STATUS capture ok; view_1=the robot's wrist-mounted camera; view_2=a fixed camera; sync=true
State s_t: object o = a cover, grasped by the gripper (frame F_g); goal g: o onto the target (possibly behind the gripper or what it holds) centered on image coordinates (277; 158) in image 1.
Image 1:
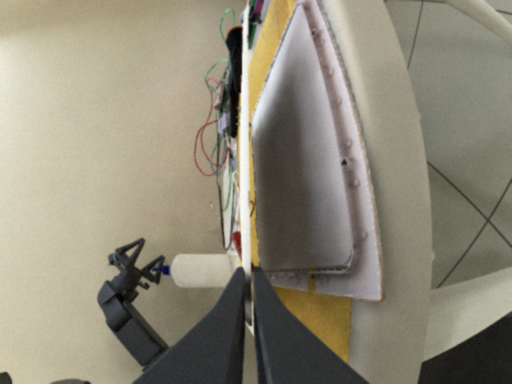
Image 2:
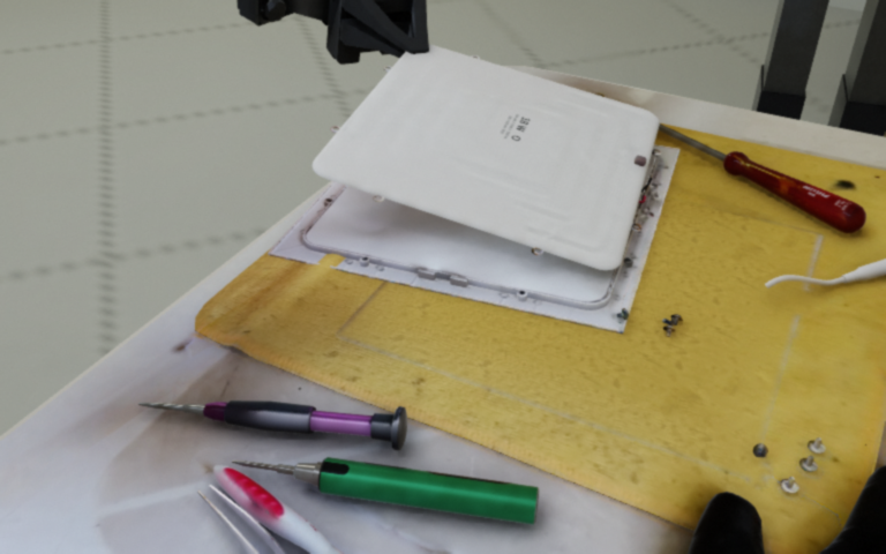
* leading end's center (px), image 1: [248, 180]
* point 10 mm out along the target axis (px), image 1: [265, 157]
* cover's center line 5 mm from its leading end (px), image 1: [242, 180]
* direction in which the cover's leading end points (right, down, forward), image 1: [1.00, -0.01, 0.03]
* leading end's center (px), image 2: [501, 142]
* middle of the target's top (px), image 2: [494, 192]
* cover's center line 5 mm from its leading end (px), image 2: [503, 136]
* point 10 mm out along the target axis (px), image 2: [494, 179]
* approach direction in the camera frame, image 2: [0.00, 0.80, 0.60]
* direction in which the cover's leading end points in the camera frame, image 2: [-0.15, 0.73, 0.67]
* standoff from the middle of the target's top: 26 mm
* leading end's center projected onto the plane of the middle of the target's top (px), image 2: [500, 176]
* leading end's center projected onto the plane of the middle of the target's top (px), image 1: [279, 180]
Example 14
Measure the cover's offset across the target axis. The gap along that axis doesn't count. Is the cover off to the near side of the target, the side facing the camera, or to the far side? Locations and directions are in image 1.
near
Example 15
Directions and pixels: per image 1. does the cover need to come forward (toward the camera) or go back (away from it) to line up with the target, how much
back, 10 mm
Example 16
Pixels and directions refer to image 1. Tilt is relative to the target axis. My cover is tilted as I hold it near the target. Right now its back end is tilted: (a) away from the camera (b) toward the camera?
a
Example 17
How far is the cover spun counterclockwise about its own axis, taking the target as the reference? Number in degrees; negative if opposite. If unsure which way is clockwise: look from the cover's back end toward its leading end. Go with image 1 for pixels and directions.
1
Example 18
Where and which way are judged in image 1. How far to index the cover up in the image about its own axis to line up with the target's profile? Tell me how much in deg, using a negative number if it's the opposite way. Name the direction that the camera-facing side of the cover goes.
-1
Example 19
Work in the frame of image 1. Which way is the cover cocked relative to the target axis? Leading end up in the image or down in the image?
up
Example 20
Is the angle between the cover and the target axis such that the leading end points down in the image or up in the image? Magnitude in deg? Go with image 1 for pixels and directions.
up, 2°
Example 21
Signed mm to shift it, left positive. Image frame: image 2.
4 mm
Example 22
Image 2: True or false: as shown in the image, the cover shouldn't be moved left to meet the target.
False
